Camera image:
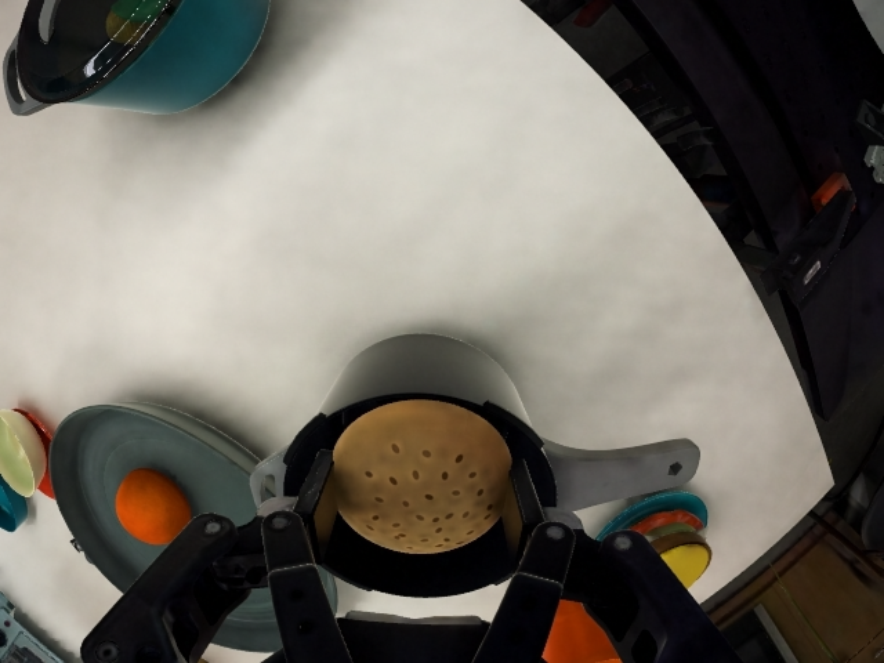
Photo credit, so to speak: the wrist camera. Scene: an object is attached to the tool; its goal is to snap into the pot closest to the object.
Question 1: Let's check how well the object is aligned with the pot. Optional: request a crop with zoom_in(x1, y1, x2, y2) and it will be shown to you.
zoom_in(110, 143, 630, 663)
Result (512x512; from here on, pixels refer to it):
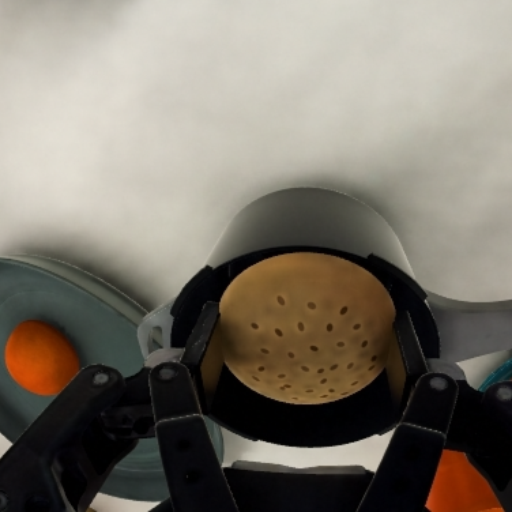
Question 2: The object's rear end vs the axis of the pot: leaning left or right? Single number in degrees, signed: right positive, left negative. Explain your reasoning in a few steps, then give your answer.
Leading end at (306, 327)
20 mm back along its center line: (302, 365)
If it were straight, that would be at (304, 362)
The difference has a component of 1.0 px left
At about 2.99 px/mm, that's 1.0 / 2.99 = 0.3 mm
Its rear end leans asin(0.3 / 20) = 1° that way, so its leading end points right
Final answer: -1
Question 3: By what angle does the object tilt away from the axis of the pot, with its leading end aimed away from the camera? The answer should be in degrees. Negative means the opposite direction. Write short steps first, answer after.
If it were straight, the object would be seen about 37° from end-on
It's seen about 42° from end-on
Its rear end leans 42 - 37 = 5° away from the camera, so its leading end points toward the camera
Final answer: -5
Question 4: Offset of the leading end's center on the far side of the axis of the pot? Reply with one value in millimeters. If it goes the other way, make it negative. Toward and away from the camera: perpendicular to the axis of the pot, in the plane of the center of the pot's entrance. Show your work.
Leading end at (306, 327), pot at (304, 367)
Gap along the axis ≈ 4.3 mm
Pushed straight in, it lands at (306, 320)
Its miss has a component of 46.8 px toward the camera
Scale that way ≈ 1.9 px/mm
Offset = 46.8 / 1.9 = 24.6 mm
Final answer: -24.6
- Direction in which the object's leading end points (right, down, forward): [0.02, -0.38, 0.92]
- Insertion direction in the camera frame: [0.00, -0.30, 0.95]
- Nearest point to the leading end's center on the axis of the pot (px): (303, 374)
